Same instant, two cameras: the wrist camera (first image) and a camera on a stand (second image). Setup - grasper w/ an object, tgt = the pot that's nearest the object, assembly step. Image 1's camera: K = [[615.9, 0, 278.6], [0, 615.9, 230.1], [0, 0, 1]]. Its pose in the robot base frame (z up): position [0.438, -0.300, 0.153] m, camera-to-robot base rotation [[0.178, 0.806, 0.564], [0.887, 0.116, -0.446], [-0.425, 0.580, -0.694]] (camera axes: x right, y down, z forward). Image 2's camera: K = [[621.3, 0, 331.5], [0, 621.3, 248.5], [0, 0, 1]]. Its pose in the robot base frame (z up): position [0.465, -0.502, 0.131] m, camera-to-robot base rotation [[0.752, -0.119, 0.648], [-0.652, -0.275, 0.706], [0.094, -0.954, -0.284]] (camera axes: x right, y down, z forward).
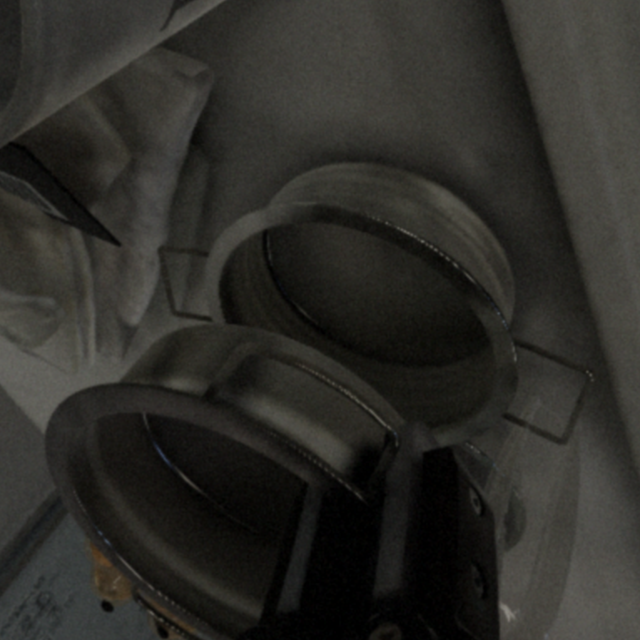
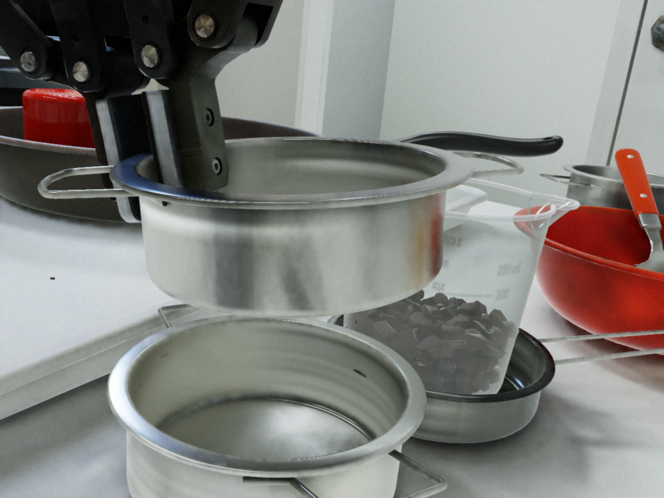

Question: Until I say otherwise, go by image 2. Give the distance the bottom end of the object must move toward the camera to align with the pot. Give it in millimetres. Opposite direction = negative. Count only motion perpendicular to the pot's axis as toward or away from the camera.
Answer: -2.9

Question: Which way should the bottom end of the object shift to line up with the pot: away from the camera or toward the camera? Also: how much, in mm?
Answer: 2.9 mm away

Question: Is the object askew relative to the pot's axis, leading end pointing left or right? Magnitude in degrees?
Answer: 6 deg right

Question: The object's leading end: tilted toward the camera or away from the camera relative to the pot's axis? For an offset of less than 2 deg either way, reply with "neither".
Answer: neither

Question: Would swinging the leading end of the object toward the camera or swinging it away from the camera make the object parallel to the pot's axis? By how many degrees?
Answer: 1 deg toward
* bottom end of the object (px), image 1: (275, 447)
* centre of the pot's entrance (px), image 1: (344, 341)
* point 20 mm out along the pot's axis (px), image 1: (319, 392)
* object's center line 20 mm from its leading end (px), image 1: (241, 512)
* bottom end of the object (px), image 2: (296, 261)
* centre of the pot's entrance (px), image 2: (271, 374)
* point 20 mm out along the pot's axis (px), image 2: (276, 315)
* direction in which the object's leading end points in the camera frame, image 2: [0.00, 0.95, 0.31]
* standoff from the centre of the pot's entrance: 38.9 mm
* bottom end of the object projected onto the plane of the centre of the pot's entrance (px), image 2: (286, 379)
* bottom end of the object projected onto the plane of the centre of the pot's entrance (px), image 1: (329, 342)
